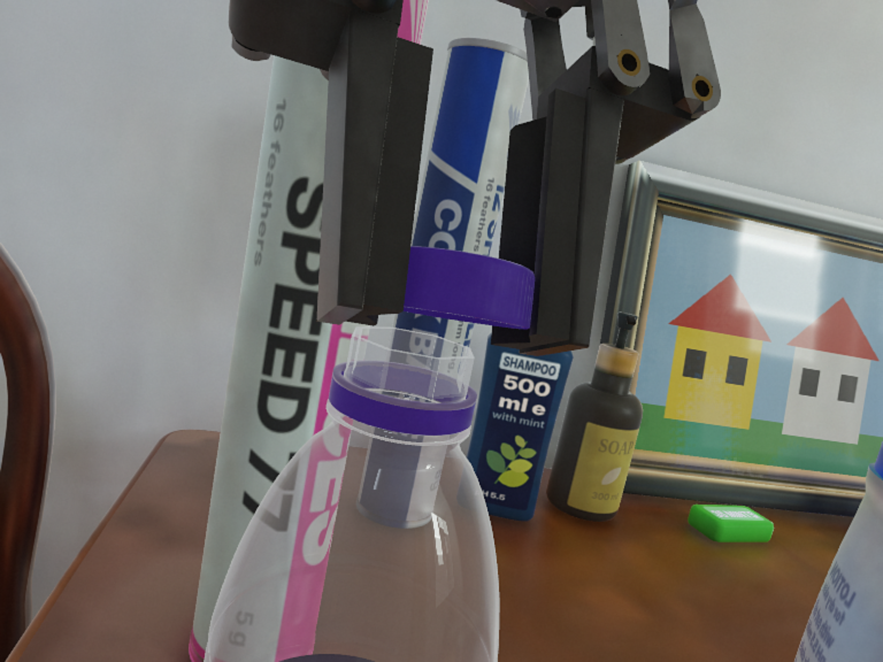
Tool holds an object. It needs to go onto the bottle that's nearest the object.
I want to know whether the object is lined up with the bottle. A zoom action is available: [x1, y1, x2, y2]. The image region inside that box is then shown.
[210, 150, 570, 510]
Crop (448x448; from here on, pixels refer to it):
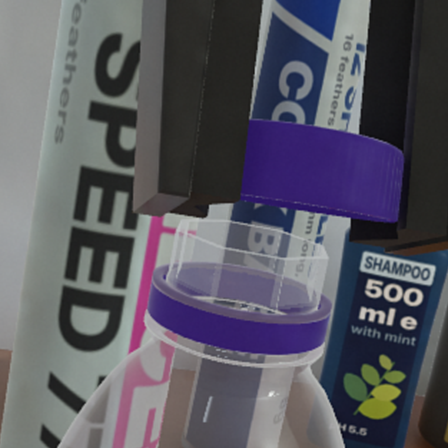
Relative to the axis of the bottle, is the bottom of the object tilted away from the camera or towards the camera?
Towards
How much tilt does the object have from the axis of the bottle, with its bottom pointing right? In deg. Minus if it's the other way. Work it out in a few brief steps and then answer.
Bottom at [300, 207]
10 mm back along its center line: [309, 148]
If it were straight, that would be at [312, 148]
The difference has a component of 2.1 px left
At about 5.97 px/mm, that's 2.1 / 5.97 = 0.4 mm
Its top leans asin(0.4 / 10) = 2° that way, so its bottom points right
=> 2
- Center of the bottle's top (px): [252, 238]
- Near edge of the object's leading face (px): [303, 203]
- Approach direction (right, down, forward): [-0.19, 0.97, 0.17]
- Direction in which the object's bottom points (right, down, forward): [-0.16, 0.99, -0.01]
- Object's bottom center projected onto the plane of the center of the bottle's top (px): [292, 246]
